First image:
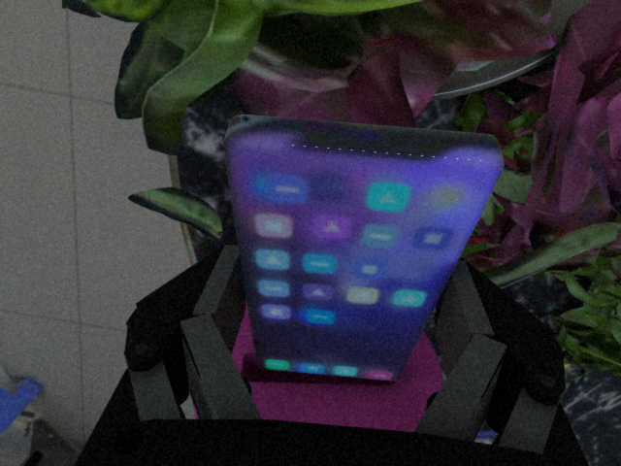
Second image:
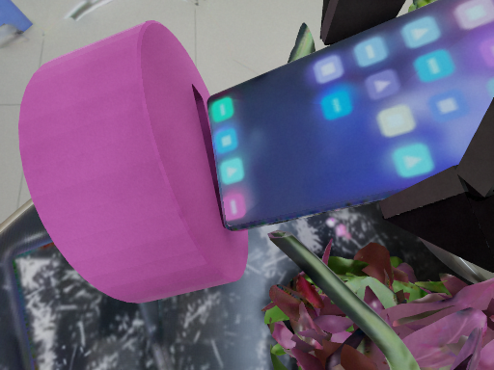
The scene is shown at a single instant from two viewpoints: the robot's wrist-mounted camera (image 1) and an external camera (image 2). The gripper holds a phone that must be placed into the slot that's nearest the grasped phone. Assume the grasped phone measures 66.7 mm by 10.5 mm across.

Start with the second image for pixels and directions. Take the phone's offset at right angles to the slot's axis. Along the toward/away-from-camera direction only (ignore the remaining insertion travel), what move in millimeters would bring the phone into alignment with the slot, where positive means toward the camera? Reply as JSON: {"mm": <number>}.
{"mm": -2}
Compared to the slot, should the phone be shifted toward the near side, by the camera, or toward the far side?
Toward the far side, 2 mm.
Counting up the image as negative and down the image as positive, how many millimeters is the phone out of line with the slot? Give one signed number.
+4 mm
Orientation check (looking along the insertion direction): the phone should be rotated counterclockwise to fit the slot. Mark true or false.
True
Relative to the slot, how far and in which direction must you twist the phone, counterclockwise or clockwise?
Twist it 2° counterclockwise.
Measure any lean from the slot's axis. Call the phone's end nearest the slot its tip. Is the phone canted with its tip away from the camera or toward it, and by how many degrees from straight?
Tip away from the camera, 12°
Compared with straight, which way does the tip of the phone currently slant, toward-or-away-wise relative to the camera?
Away from the camera
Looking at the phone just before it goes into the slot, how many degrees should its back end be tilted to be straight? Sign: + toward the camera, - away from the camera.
-12°
